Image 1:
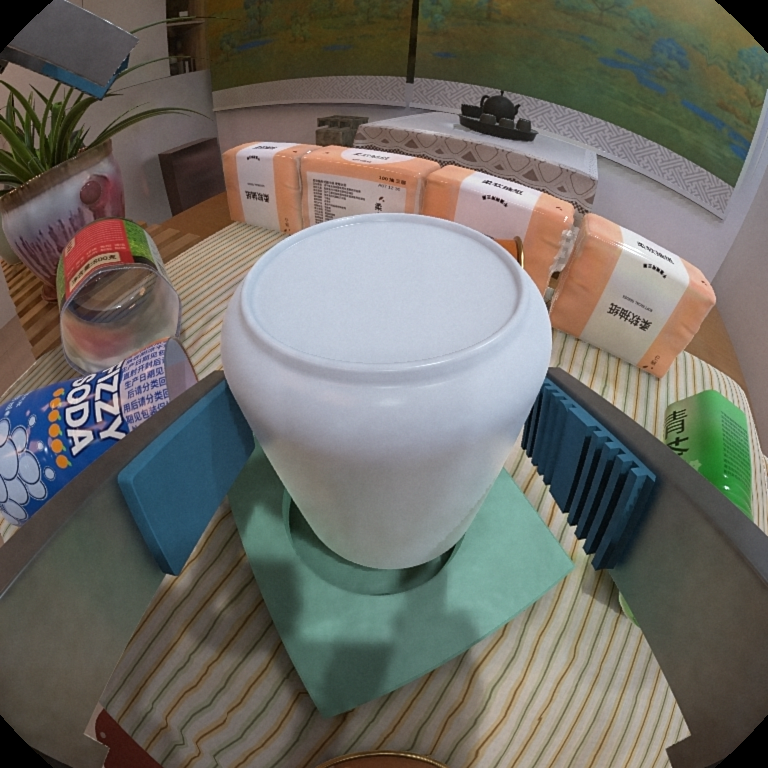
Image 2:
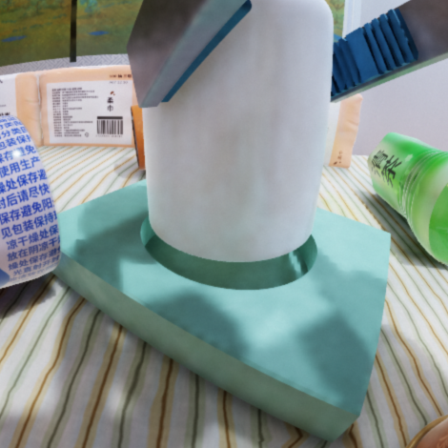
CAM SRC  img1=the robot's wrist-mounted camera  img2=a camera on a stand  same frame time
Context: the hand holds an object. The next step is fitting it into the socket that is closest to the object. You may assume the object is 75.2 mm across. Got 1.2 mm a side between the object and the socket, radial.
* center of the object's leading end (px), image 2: [231, 213]
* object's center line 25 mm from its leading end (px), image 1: [389, 450]
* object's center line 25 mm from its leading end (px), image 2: [234, 161]
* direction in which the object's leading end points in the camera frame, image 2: [0.02, 0.87, 0.50]
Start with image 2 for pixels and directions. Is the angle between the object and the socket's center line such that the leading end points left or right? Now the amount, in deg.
4° right
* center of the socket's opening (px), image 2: [230, 231]
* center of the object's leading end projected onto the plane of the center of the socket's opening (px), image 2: [230, 220]
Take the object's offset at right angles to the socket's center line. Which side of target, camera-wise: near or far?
Far.
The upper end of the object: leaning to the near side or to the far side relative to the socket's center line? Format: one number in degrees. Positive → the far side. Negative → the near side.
-2
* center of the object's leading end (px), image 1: [390, 480]
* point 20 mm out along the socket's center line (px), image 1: [378, 482]
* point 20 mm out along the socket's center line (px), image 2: [236, 188]
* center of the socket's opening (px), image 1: [376, 502]
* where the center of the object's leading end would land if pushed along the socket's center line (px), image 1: [389, 483]
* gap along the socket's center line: 3.7 mm
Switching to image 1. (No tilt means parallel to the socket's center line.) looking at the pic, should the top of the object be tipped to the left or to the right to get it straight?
right
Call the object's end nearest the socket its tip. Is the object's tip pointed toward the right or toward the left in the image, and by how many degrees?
Toward the right, 5°
